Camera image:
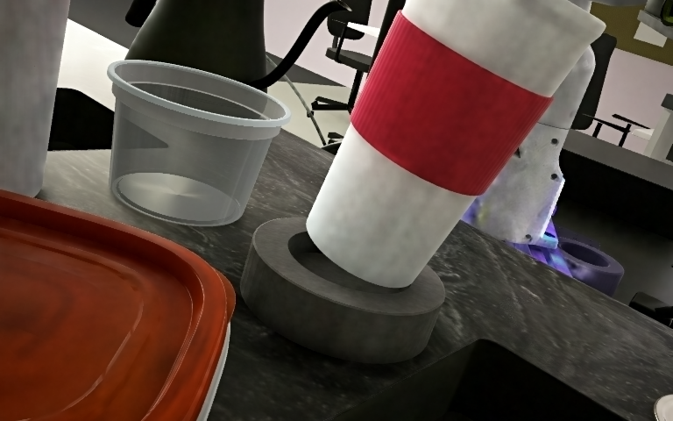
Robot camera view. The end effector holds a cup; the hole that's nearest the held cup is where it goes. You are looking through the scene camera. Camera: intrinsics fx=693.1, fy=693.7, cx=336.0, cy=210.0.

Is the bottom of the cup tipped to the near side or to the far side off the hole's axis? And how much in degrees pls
Far side, 3.1 degrees
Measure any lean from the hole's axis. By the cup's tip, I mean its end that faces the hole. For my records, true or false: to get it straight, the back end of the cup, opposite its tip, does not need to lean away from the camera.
False
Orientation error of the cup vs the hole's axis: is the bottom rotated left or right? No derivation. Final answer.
Left
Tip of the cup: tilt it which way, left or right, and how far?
10.9° to the right
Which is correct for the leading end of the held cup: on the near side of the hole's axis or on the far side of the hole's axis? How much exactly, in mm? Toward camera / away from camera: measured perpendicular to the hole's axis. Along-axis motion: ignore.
Far side, 1.9 mm
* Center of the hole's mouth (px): (350, 260)
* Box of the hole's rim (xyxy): [287, 230, 412, 293]
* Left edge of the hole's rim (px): (289, 239)
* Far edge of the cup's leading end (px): (368, 227)
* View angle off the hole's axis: 67.7 degrees
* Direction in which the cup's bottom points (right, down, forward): [-0.45, 0.81, 0.37]
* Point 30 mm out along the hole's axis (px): (366, 211)
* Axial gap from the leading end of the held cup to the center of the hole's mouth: 7.5 mm
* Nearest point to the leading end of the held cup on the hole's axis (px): (354, 248)
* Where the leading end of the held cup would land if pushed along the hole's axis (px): (356, 260)
